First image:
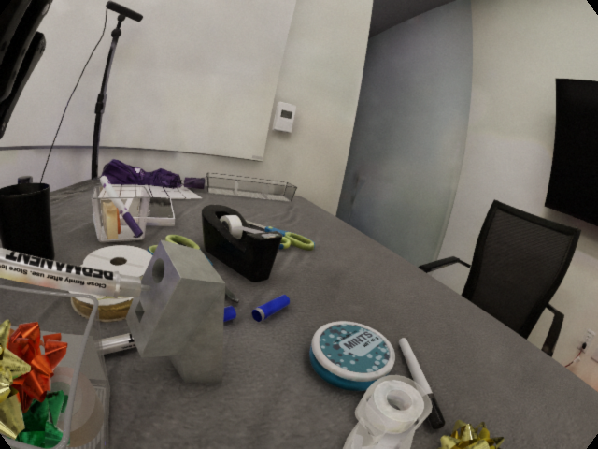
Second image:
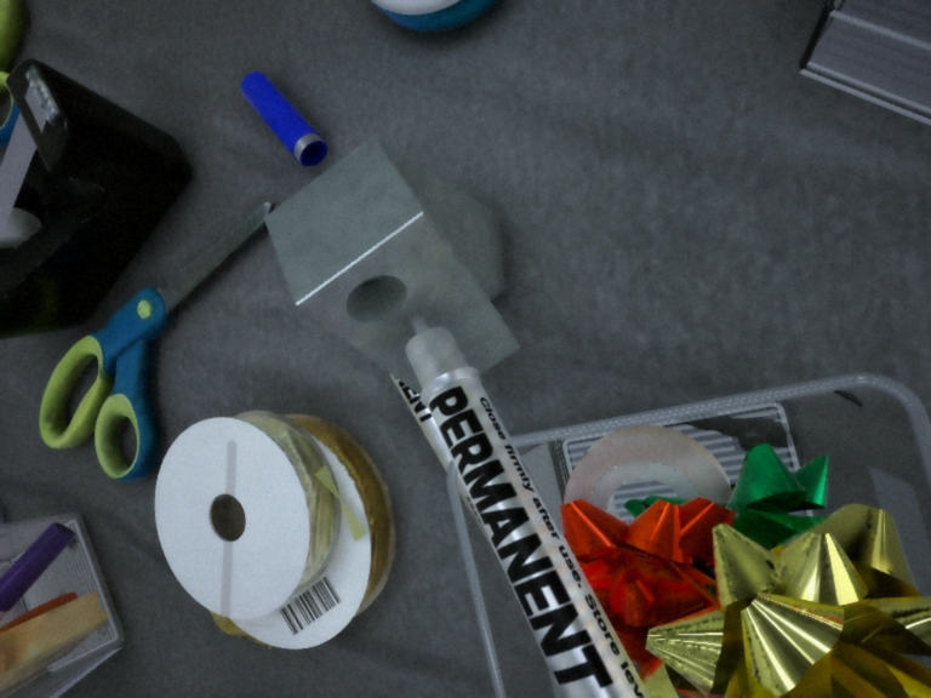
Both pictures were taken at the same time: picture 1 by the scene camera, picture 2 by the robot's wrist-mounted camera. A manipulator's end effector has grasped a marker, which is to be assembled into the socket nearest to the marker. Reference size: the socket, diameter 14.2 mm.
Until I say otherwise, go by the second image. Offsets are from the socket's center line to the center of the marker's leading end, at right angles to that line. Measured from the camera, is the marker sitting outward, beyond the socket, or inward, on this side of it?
Outward

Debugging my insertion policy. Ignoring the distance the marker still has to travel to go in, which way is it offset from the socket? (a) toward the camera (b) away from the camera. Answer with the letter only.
b

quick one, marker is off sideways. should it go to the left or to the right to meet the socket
to the left

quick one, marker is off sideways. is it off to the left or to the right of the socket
to the right

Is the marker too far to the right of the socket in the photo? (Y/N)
Y

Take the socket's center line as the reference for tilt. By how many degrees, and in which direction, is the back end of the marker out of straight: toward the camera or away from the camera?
4°, away from the camera

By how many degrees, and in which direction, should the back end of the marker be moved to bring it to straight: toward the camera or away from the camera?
4°, toward the camera
